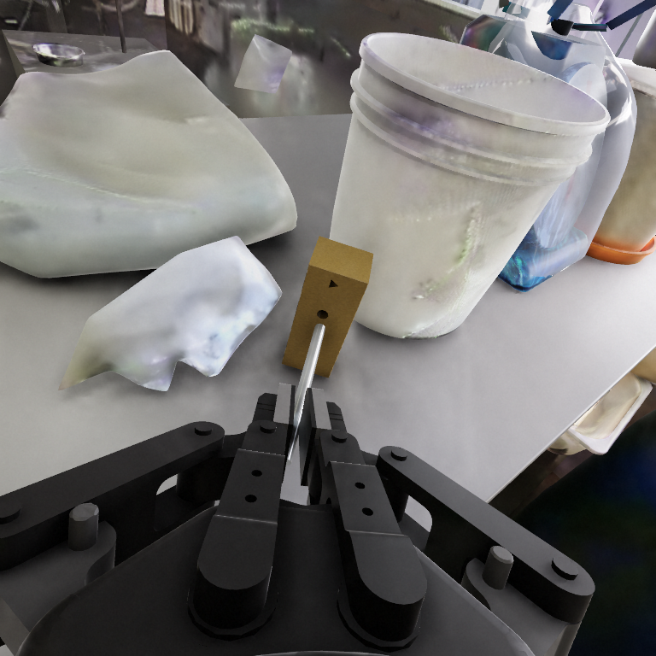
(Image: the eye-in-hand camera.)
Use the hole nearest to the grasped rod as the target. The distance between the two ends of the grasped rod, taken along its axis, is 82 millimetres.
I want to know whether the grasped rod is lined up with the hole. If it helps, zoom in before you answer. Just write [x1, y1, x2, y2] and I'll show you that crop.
[250, 270, 350, 370]
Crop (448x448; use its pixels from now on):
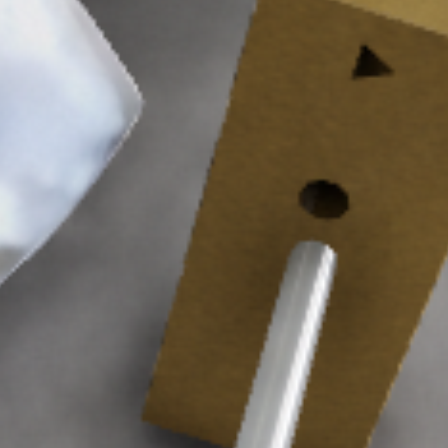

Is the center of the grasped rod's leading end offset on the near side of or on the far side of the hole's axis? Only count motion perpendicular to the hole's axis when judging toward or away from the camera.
far side

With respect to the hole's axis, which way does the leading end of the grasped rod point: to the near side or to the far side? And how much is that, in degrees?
1.6 degrees to the far side

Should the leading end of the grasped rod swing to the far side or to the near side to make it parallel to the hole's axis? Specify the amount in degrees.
1.6 degrees to the near side

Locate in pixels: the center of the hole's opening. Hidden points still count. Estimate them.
[324, 200]

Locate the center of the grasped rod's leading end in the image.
[313, 258]

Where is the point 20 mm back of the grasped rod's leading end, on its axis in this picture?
[282, 372]

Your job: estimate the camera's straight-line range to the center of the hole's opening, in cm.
22.2 cm

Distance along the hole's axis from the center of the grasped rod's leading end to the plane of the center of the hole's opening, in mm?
5.7 mm

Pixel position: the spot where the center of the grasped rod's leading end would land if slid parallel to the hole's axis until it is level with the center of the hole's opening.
[322, 227]

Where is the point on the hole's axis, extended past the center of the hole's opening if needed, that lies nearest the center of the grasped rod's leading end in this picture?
[315, 230]

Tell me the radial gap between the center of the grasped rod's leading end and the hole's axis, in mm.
4.6
